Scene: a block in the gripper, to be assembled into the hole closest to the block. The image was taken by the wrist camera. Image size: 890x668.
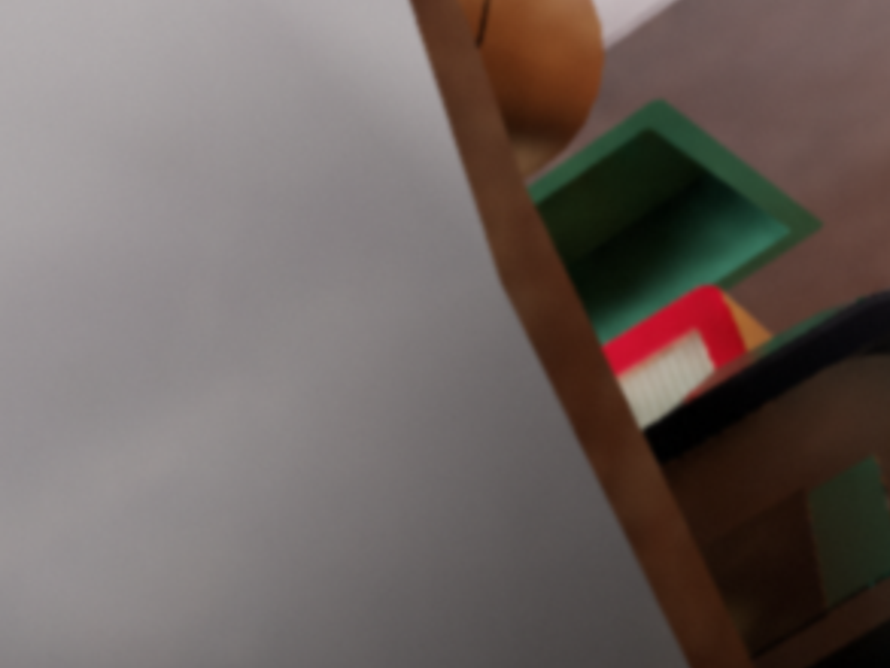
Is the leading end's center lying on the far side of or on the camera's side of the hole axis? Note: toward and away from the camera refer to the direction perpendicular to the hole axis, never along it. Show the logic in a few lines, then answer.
Leading end at (655, 400), hole at (602, 266)
Gap along the axis ≈ 18.2 mm
Pushed straight in, it lands at (599, 254)
Its miss has a component of 12.0 px towards the camera
Scale that way ≈ 4.38 px/mm
Offset = 12.0 / 4.38 = 2.7 mm
=> camera's side
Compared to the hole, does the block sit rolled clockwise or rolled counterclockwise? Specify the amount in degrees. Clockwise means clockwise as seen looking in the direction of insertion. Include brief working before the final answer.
Across its leading end, its midline runs from (539, 472) to (772, 328)
Matched to the hole, that would run from (545, 474) to (767, 324)
So it's rolled about 4° clockwise
=> clockwise, 4°
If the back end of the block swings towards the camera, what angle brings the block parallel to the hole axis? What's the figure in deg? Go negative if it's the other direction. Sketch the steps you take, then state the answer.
If it were straight, the block would be seen about 66° from end-on
It's seen about 63° from end-on
Its back end leans 66 - 63 = 3° towards the camera, so its leading end points away from the camera
=> -3
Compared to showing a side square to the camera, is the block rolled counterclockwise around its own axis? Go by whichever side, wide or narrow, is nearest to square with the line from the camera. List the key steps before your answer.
Across its leading end, its midline runs from (539, 472) to (772, 328)
Square to the camera, that would run from (524, 456) to (782, 345)
So it's rolled about 17° counterclockwise
=> yes
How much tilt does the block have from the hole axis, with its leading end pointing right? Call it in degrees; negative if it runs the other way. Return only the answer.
+1
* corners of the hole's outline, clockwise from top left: (387, 306), (648, 126), (792, 231), (563, 383)
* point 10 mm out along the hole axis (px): (631, 343)
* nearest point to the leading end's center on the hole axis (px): (657, 411)
